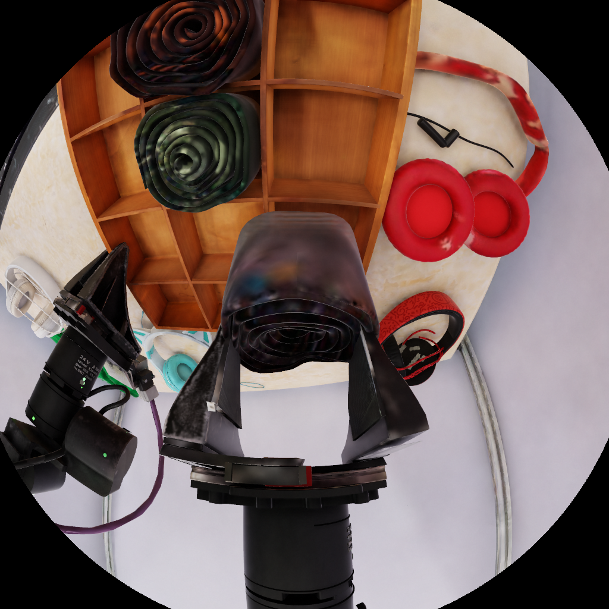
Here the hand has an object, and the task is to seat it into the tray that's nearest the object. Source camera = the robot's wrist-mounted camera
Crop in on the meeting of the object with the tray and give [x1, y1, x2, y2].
[190, 140, 470, 420]
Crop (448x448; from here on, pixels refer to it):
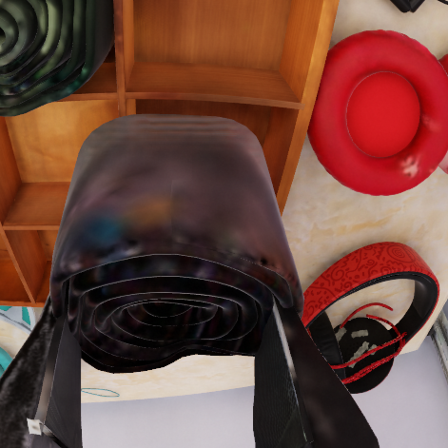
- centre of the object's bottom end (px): [169, 190]
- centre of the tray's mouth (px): [207, 172]
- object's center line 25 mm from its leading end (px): [170, 232]
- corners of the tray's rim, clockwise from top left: [125, 99], [300, 109], [267, 229], [132, 226]
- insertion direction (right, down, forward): [-0.03, -0.76, 0.65]
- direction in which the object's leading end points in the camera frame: [-0.03, -0.82, 0.57]
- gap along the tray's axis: 25 mm
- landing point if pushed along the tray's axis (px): [169, 159]
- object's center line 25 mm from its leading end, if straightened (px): [169, 228]
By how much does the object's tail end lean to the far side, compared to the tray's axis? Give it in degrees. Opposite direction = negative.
5
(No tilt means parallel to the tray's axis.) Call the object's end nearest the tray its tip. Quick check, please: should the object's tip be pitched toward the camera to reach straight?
No
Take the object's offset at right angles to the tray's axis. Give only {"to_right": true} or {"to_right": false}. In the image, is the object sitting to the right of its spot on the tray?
{"to_right": false}
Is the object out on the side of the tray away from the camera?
No
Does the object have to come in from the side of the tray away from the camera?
No
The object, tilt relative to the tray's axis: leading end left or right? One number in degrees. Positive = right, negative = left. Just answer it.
0
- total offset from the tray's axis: 21 mm
